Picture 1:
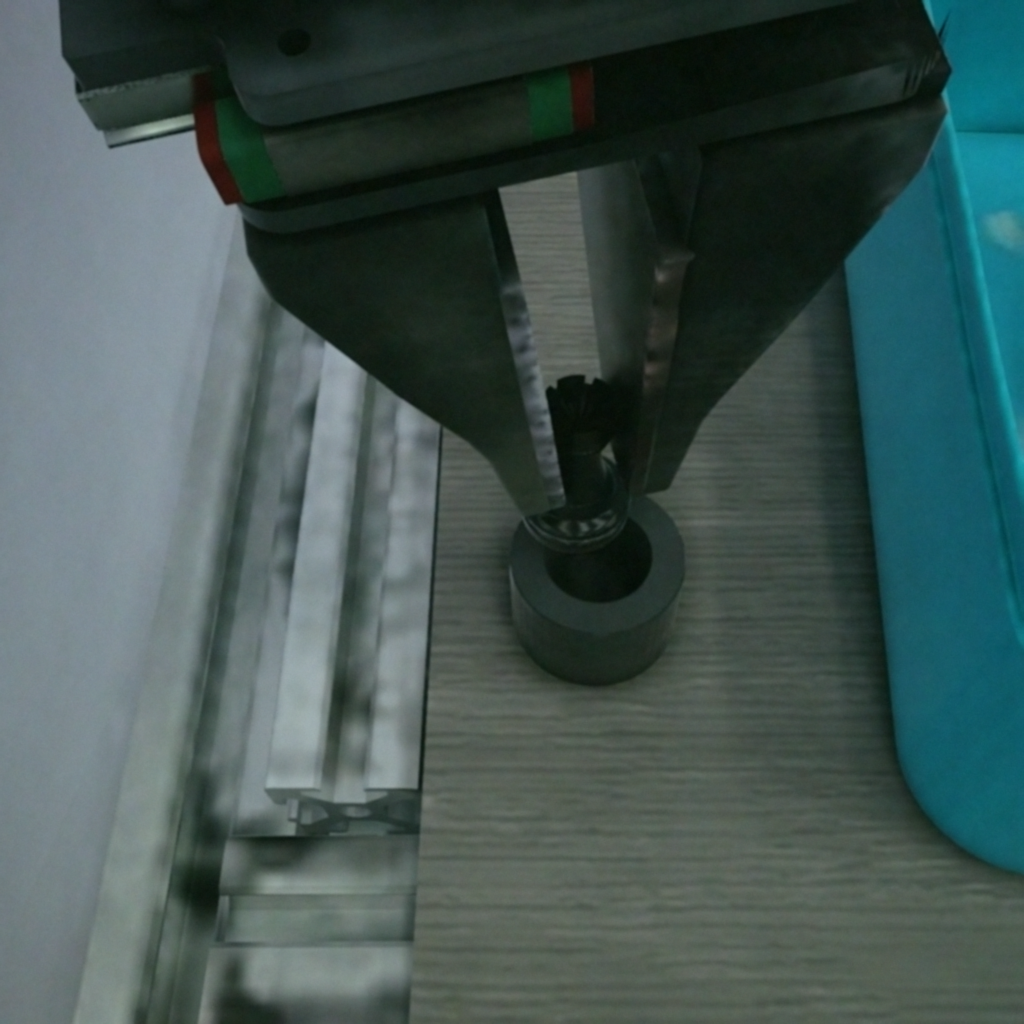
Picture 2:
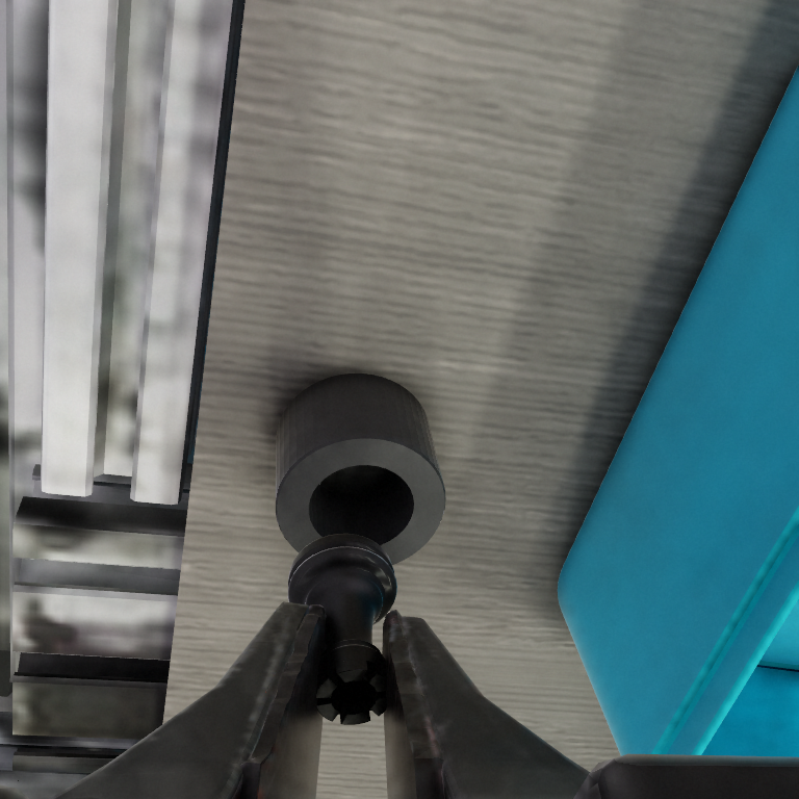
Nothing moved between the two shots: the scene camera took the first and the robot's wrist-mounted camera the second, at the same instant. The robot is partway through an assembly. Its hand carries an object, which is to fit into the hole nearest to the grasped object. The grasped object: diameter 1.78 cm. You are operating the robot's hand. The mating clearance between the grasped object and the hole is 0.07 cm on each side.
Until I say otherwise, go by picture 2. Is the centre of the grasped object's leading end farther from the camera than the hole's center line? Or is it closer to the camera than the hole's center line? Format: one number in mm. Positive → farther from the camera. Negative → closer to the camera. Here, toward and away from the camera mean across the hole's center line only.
0.0

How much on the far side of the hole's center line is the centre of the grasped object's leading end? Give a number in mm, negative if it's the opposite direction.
0.0

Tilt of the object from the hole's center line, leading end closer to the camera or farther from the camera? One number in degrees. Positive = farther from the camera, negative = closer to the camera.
2.0

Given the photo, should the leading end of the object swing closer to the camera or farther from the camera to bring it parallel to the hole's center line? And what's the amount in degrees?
2.0° closer

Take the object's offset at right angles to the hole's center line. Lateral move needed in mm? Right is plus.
4.7 mm

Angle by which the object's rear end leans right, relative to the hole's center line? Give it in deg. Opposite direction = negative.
1.0
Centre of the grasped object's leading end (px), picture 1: (574, 510)
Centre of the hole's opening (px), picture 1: (597, 554)
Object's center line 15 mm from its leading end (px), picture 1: (577, 454)
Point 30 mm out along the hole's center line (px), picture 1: (605, 456)
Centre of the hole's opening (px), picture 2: (361, 508)
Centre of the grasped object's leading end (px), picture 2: (340, 573)
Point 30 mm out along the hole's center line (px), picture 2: (375, 628)
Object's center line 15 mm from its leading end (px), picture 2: (347, 636)
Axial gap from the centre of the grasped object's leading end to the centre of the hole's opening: 16.6 mm
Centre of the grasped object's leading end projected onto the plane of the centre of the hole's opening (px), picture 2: (336, 511)
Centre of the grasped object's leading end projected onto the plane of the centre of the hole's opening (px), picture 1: (572, 560)

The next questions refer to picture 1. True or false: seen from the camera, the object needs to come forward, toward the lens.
False

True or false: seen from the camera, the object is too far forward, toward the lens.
True
